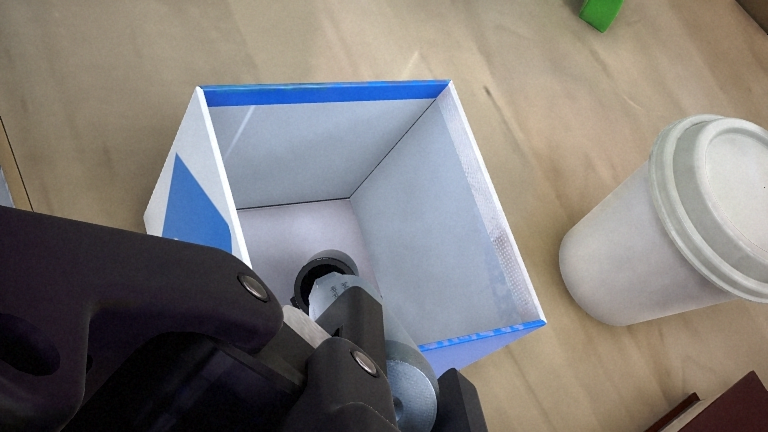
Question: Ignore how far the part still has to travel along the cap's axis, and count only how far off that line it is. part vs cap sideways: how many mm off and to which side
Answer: 3.7 mm, right
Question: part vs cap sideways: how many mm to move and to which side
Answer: 3.7 mm, left
